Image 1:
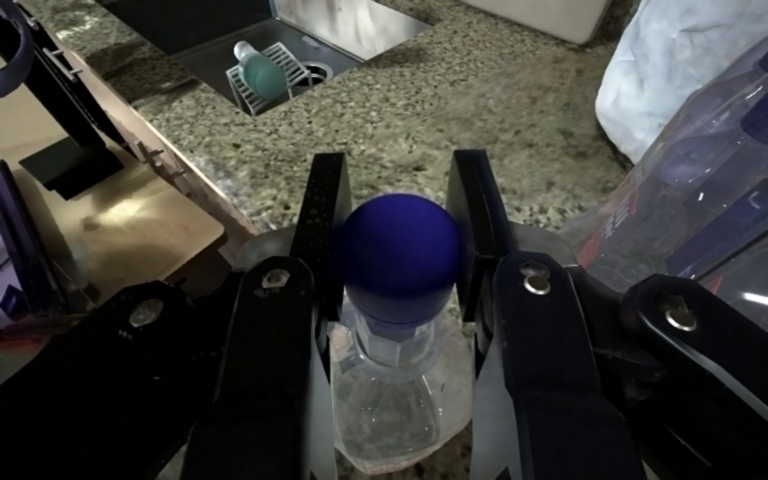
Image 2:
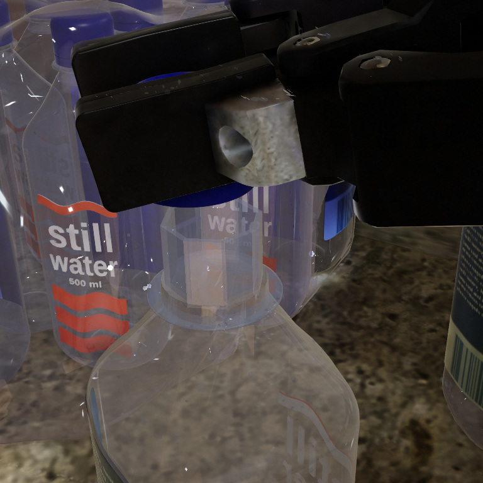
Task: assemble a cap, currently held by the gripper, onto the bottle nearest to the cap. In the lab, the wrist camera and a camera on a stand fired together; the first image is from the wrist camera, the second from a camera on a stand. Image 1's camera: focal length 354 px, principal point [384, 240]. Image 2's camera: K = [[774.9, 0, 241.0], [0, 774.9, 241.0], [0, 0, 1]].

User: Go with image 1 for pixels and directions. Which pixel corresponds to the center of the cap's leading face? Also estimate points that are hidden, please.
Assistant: [398, 278]

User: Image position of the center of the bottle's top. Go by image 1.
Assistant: [396, 307]

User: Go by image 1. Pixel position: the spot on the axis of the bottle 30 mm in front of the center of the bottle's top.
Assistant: [400, 250]

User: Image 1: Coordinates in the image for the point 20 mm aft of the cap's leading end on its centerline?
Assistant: [401, 235]

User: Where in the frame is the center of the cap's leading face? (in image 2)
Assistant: [193, 177]

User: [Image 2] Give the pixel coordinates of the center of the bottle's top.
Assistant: [212, 218]

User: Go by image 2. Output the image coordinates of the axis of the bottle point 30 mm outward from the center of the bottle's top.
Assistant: [206, 91]

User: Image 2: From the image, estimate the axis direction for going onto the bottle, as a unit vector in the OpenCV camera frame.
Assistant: [0.02, 0.87, 0.49]

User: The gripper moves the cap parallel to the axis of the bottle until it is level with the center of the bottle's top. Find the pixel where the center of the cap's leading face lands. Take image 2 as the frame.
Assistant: [195, 219]

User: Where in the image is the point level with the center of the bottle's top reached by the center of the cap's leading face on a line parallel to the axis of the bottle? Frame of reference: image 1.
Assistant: [397, 295]

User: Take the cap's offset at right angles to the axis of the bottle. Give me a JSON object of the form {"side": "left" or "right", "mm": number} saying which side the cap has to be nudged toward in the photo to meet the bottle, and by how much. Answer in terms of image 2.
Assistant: {"side": "right", "mm": 3.8}

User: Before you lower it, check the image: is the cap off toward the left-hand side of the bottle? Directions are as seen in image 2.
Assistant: Yes
